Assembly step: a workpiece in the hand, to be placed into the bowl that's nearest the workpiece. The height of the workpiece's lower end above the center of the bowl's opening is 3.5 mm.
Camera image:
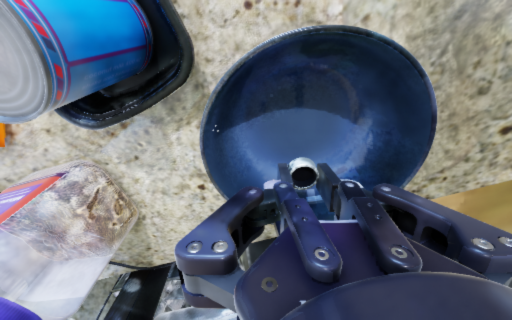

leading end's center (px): x=301, y=170
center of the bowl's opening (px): x=310, y=157
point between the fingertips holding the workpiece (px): x=300, y=173
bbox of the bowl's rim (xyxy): [203, 31, 432, 227]
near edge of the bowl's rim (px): x=283, y=39
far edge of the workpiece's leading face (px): x=304, y=181
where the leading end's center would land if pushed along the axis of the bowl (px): x=300, y=167
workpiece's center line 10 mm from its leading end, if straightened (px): x=302, y=177
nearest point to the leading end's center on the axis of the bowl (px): x=311, y=160

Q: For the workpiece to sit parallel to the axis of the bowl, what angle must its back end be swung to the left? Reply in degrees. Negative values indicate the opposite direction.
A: +4

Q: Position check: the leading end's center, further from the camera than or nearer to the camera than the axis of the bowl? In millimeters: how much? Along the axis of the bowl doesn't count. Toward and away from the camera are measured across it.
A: further, 7 mm

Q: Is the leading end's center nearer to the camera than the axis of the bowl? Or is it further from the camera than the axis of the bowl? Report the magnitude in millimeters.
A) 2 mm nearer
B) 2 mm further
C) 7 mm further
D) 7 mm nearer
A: C
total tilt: 6°
